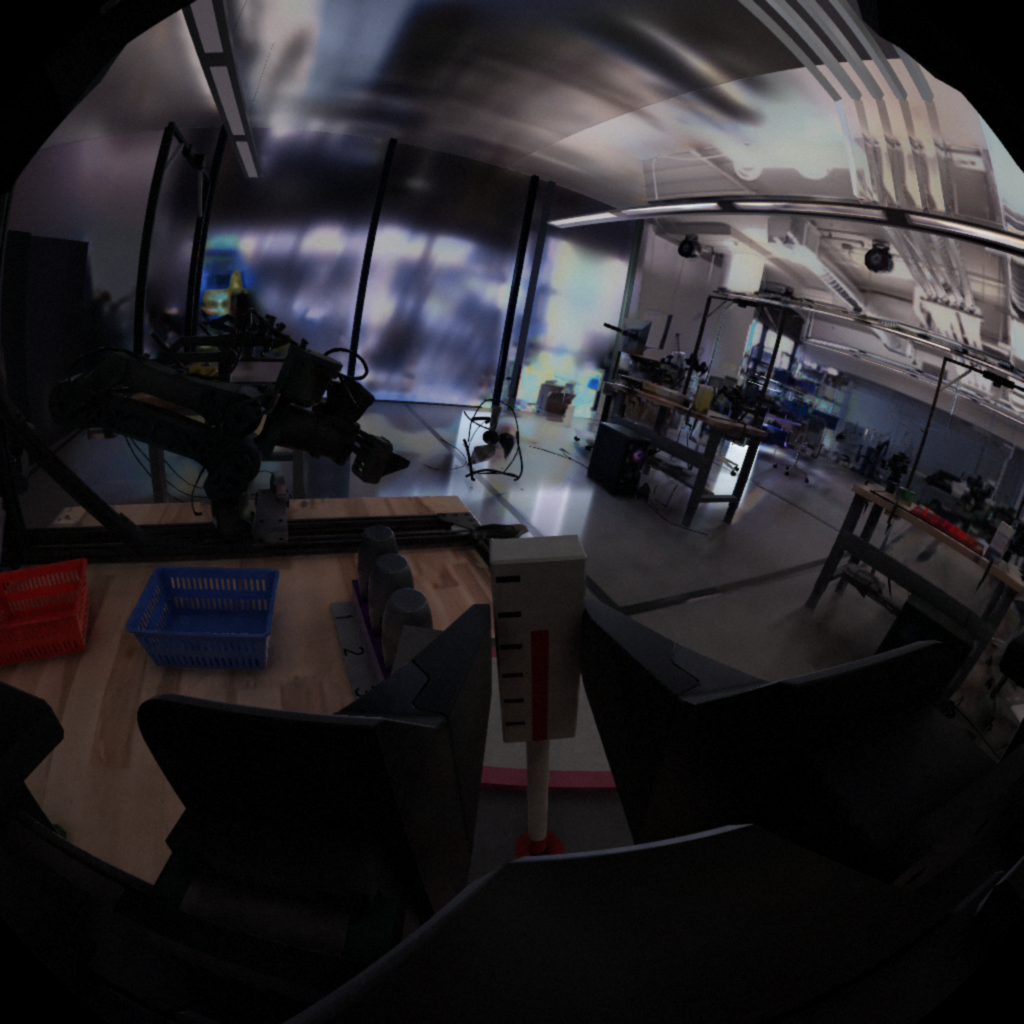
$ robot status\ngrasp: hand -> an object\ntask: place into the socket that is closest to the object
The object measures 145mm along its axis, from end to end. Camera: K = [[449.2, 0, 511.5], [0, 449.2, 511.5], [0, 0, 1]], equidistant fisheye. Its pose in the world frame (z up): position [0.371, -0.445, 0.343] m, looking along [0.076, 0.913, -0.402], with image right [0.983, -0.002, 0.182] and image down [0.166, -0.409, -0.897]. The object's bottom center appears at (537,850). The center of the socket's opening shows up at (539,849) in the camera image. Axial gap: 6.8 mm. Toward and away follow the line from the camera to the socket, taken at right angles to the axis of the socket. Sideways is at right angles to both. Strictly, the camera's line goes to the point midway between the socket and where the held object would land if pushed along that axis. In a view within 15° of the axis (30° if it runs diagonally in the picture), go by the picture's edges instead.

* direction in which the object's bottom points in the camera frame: [0.04, 0.92, 0.38]
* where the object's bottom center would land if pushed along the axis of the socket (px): (533,855)
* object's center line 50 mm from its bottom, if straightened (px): (570,796)
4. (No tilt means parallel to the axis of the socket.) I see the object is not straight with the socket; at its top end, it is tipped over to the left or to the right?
It is tipped to the left.
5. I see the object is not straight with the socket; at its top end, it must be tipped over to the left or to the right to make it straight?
It must be tipped to the right.
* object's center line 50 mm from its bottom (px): (537,793)
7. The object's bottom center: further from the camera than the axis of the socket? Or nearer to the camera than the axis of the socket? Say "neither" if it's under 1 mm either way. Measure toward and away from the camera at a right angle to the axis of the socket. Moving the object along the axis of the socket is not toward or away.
nearer
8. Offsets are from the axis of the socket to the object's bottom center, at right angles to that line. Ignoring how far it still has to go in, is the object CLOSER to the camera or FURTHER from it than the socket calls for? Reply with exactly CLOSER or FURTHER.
CLOSER
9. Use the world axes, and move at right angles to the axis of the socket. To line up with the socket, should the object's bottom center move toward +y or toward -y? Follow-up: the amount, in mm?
+y, 3 mm
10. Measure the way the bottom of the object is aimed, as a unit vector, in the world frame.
[0.22, -0.03, -0.98]
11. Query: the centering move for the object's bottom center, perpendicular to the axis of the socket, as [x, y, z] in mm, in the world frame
[2.8, 3.4, 0.0]
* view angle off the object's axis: 24°
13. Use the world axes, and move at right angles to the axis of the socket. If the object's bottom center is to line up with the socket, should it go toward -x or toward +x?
+x
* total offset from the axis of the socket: 4 mm
